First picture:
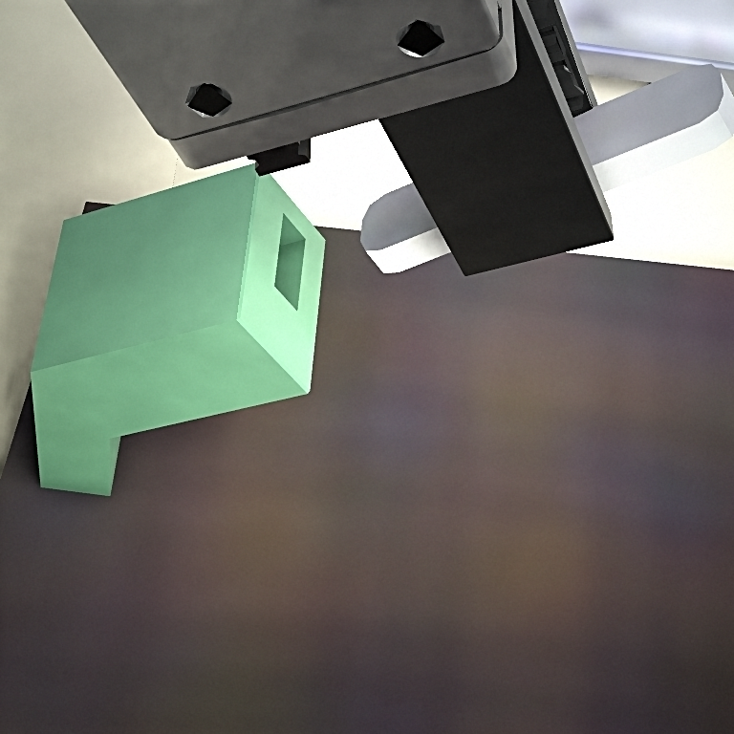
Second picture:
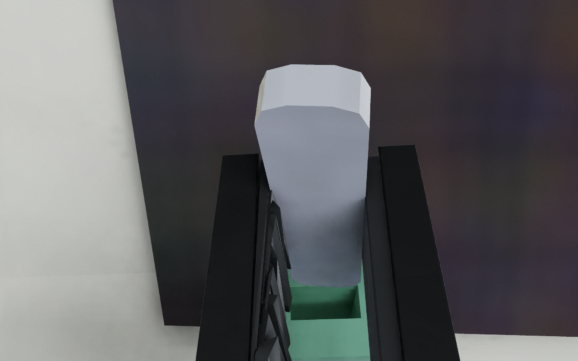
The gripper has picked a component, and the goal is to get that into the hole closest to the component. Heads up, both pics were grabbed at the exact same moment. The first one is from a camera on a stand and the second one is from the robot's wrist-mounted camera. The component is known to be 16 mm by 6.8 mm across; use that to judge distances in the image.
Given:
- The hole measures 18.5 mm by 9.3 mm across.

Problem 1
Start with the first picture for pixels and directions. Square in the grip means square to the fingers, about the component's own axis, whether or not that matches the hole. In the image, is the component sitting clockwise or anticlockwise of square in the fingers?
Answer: clockwise

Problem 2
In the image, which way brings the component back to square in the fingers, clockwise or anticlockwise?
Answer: anticlockwise

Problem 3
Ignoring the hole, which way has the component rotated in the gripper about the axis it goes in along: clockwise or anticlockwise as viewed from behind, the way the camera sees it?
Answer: clockwise

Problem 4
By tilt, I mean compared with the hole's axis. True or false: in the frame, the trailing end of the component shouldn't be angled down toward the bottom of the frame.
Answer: False

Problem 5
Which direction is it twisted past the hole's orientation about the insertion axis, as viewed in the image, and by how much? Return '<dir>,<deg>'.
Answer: clockwise,7

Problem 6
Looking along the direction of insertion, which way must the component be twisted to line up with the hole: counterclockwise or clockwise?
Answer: counterclockwise
